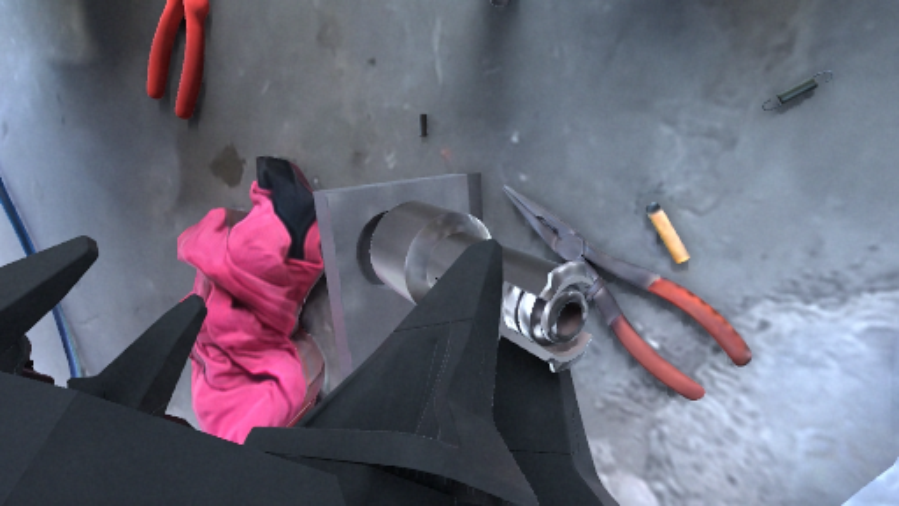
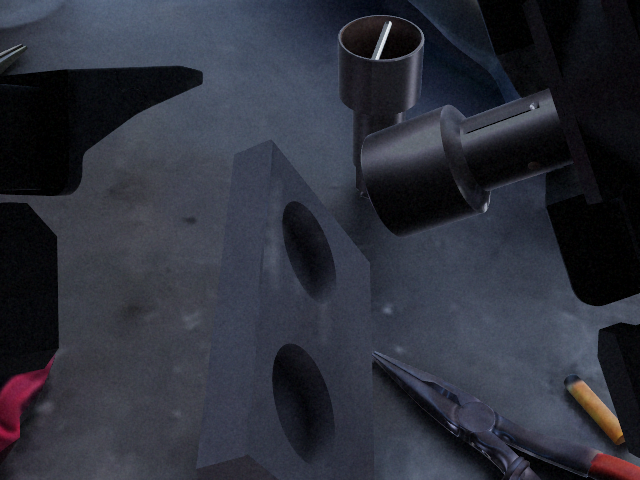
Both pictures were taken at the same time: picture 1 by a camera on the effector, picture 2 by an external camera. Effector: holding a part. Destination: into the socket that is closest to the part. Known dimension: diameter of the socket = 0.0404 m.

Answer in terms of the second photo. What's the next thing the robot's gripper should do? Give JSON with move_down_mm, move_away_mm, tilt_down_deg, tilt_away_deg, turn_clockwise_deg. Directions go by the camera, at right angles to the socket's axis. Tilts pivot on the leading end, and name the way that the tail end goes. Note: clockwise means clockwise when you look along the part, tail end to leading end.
{"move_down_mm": 13.1, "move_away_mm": 0.6, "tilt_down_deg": -1, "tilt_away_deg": 6, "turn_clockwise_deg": 0}
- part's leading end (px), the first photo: (412, 246)
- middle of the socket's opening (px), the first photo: (393, 250)
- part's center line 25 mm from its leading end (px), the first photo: (443, 260)
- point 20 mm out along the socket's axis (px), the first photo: (413, 255)
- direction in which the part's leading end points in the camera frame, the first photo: [-0.54, -0.23, 0.81]
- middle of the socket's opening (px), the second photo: (310, 252)
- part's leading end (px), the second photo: (387, 185)
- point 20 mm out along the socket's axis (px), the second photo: (357, 235)
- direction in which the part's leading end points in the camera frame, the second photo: [-0.84, 0.28, 0.47]
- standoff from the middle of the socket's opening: 37.4 mm
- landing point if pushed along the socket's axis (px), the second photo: (297, 219)
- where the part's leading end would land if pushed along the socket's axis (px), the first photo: (373, 237)
